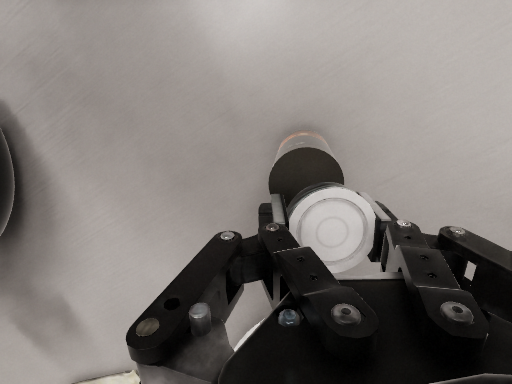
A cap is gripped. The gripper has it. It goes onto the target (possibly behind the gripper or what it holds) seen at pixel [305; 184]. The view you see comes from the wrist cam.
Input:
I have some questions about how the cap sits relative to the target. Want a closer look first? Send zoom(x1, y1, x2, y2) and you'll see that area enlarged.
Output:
zoom(220, 100, 420, 300)
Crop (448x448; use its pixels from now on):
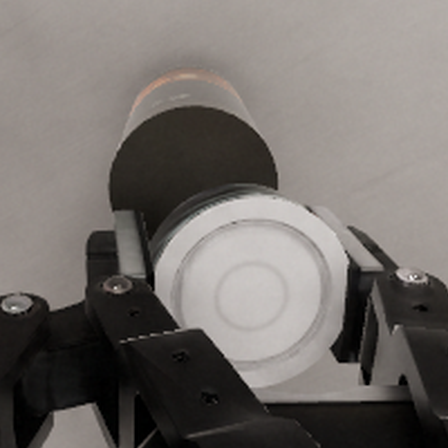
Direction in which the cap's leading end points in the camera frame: [-0.02, -0.24, 0.97]
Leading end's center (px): (235, 274)

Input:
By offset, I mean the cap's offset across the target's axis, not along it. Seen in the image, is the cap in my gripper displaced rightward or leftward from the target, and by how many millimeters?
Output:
Rightward, 7 mm
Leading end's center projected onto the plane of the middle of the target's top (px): (229, 242)

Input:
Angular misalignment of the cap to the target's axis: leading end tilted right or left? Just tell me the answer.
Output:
Left

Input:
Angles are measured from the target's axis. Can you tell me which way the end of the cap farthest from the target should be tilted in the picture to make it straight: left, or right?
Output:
Left
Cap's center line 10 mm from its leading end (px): (247, 291)
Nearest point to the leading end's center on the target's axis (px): (193, 215)
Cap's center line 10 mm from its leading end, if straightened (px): (239, 294)
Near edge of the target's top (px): (179, 106)
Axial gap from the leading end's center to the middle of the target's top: 20 mm
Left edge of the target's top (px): (108, 201)
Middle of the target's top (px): (192, 189)

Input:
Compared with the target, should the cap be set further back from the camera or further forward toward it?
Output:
Further forward
